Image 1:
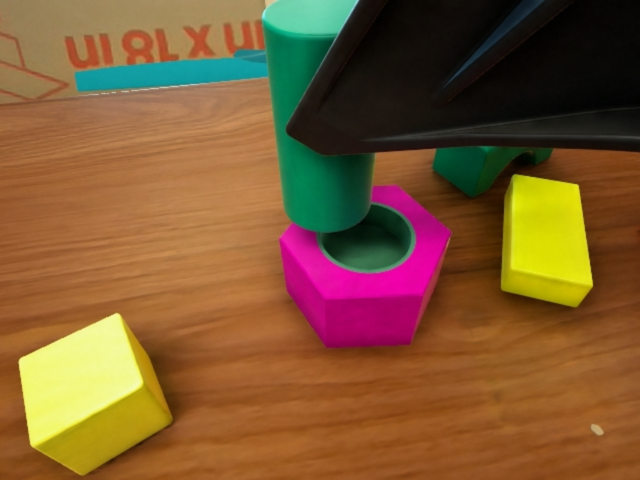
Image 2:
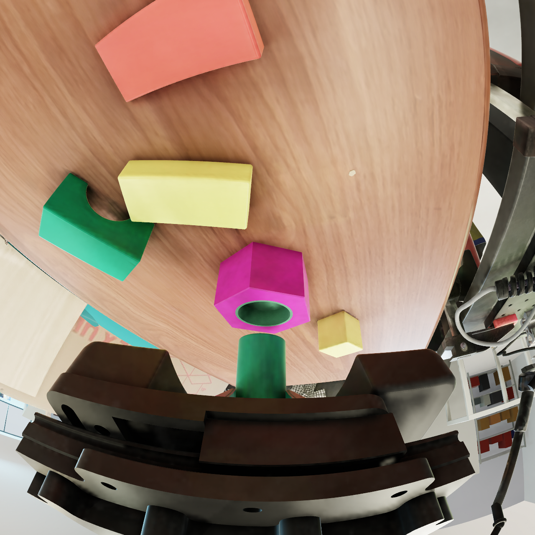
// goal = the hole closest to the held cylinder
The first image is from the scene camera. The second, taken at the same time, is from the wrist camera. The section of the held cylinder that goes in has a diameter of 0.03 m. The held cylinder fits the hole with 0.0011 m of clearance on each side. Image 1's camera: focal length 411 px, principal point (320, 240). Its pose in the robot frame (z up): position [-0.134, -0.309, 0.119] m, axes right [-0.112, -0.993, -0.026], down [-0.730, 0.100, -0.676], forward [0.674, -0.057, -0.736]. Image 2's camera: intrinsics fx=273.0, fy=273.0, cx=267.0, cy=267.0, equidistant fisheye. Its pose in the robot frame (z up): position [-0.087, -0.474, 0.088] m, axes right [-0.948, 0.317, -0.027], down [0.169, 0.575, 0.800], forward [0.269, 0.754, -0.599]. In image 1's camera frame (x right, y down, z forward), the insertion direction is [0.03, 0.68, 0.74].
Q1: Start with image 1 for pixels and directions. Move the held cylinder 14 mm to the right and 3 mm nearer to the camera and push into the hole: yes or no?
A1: Yes. It's already straight, so go ahead.
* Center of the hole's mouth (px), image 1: (365, 234)
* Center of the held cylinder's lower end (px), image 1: (326, 202)
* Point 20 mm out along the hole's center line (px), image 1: (369, 191)
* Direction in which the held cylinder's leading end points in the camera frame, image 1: [0.03, 0.67, 0.74]
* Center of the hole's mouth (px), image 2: (263, 314)
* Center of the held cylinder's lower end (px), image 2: (262, 341)
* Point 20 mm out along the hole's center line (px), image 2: (262, 345)
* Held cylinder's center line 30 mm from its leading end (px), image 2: (260, 387)
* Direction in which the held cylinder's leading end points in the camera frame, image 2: [0.02, -0.81, 0.59]
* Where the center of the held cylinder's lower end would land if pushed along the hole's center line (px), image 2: (262, 324)
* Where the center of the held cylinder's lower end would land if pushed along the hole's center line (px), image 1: (327, 227)

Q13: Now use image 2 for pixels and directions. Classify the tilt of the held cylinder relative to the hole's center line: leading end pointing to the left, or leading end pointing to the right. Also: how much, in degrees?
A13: 0 degrees

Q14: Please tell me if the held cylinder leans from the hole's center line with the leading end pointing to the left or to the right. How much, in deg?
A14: 0 degrees
